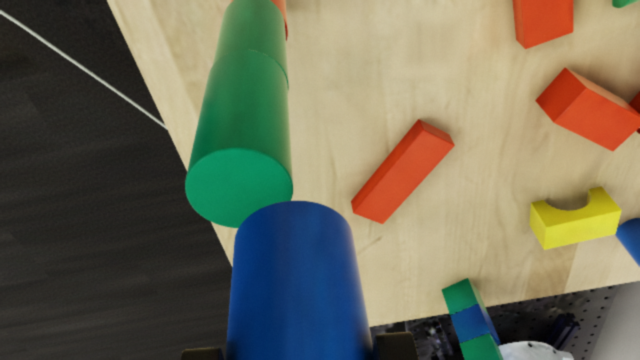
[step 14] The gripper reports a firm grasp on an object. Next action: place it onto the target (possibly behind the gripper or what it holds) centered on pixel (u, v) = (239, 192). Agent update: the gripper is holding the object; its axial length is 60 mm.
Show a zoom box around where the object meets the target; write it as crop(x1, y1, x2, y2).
crop(120, 30, 450, 360)
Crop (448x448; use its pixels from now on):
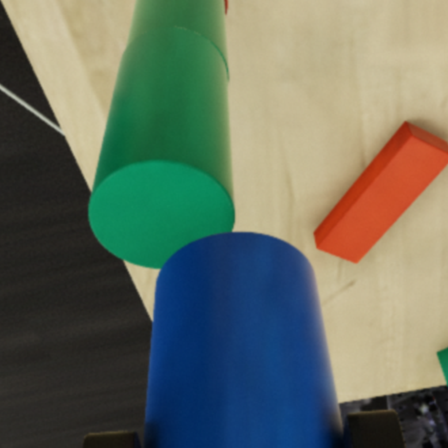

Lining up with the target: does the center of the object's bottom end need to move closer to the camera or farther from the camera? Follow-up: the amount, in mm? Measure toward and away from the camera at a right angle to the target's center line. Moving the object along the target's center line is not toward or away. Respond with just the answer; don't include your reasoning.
0.7 mm closer

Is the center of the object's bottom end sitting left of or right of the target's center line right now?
Right

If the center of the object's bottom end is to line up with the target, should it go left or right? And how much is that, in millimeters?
14.2 mm left
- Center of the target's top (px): (162, 219)
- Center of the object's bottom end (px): (236, 287)
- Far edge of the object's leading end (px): (233, 337)
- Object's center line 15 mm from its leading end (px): (240, 356)
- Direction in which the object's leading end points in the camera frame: [-0.08, -0.65, 0.75]
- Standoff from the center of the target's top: 18.0 mm
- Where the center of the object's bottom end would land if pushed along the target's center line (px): (232, 222)
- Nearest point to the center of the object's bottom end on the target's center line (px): (158, 286)
